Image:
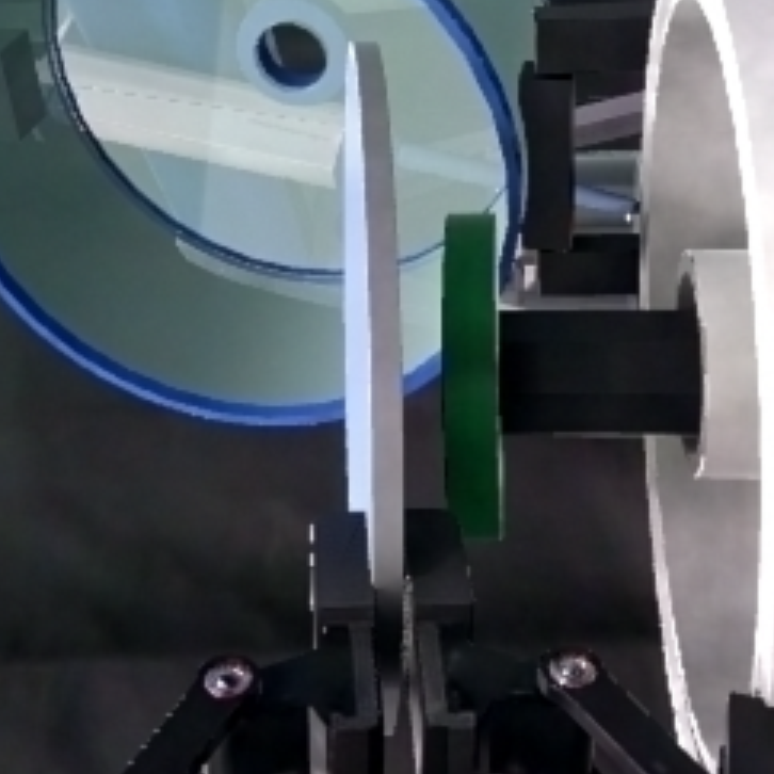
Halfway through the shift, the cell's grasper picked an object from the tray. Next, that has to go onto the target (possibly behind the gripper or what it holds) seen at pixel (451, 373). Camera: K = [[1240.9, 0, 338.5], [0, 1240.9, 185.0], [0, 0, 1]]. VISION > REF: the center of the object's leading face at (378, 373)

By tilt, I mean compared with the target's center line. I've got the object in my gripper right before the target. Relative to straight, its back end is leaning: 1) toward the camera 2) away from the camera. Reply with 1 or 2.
1

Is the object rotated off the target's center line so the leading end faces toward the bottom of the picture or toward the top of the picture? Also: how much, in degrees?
up, 1 degree

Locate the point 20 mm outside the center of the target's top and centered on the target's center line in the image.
(333, 374)

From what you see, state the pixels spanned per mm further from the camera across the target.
0.3

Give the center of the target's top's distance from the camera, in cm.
21.2 cm

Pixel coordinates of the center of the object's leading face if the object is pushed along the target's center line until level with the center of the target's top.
(449, 373)
